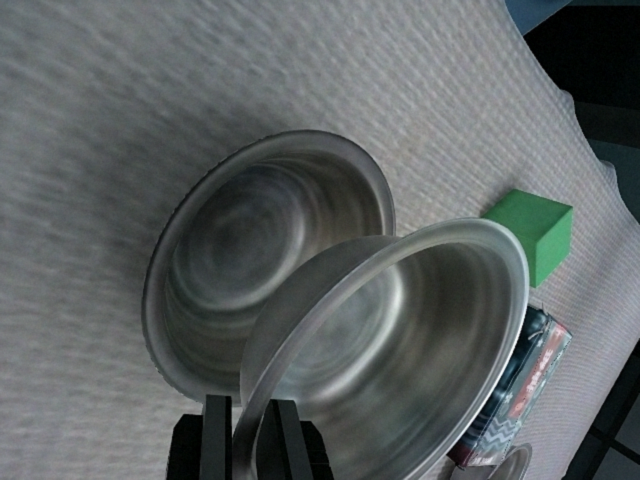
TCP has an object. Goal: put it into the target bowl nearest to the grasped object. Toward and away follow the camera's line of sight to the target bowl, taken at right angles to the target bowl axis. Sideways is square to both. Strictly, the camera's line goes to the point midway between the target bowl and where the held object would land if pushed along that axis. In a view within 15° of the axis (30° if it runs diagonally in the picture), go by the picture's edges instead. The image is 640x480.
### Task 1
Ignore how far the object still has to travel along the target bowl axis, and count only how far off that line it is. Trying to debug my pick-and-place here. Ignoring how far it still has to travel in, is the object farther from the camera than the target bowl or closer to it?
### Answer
Farther
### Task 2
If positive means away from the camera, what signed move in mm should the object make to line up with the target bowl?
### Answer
-5 mm
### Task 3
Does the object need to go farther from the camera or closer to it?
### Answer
Closer to the camera, by 5 mm.
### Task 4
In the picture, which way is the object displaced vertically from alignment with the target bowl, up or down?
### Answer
Down
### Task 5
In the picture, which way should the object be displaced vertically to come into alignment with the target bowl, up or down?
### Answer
Up
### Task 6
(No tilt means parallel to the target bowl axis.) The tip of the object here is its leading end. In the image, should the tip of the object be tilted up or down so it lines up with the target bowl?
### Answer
down
